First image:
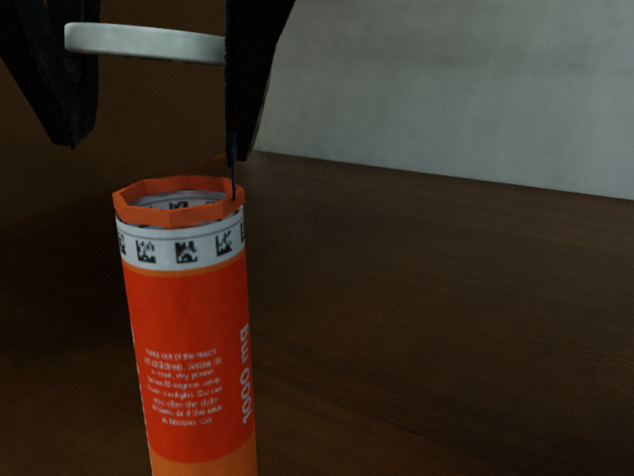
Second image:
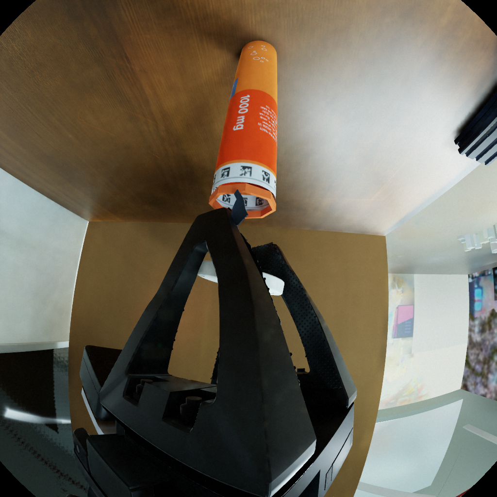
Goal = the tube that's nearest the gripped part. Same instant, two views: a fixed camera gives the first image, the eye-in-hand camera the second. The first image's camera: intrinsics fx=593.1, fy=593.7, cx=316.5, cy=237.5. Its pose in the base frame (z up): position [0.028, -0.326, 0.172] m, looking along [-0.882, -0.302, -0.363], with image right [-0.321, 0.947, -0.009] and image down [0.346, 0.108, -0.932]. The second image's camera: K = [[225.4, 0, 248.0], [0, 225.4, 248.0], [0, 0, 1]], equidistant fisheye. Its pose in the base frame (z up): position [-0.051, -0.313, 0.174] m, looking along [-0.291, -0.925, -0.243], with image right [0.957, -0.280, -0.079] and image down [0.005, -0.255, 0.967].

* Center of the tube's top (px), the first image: [178, 191]
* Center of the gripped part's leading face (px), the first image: [156, 59]
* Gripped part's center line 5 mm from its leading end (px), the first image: [157, 33]
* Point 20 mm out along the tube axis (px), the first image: [169, 99]
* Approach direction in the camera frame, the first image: [0.01, 0.93, 0.36]
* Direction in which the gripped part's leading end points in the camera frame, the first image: [-0.09, 0.96, 0.25]
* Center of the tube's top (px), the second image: [242, 206]
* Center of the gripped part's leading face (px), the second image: [241, 273]
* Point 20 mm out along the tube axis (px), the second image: [238, 252]
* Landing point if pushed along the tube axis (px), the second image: [247, 207]
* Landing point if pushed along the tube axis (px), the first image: [170, 193]

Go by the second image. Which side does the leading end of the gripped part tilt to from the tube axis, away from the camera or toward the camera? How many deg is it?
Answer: 0°

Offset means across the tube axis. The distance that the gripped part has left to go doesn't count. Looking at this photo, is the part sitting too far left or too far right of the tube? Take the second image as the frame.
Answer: It's sitting too far right.

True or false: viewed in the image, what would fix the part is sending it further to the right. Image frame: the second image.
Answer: False

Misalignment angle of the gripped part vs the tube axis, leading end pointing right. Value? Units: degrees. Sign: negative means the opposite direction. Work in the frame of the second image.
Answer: +9

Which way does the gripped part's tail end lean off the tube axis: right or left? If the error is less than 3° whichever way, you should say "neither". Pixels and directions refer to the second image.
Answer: Left

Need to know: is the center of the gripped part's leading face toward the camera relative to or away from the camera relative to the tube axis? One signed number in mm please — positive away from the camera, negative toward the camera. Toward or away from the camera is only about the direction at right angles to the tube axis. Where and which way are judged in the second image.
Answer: +0.1

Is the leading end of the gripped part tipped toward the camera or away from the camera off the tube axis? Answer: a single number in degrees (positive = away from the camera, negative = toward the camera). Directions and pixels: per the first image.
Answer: -5
